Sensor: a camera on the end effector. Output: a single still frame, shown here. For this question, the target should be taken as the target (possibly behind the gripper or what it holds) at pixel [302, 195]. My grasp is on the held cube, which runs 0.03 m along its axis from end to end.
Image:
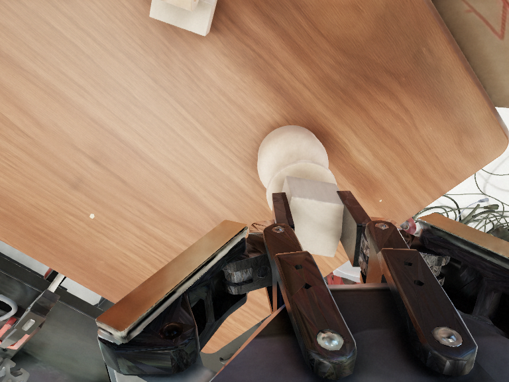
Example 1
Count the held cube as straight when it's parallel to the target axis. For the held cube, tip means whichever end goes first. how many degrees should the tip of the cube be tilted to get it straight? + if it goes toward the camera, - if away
+8°

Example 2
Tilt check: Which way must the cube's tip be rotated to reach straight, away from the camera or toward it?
The tip must be rotated 8° toward the camera.

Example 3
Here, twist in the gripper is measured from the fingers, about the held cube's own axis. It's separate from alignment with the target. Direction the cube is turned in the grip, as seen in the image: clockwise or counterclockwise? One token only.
clockwise

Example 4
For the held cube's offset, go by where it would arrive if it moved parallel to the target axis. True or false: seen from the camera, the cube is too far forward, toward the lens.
False
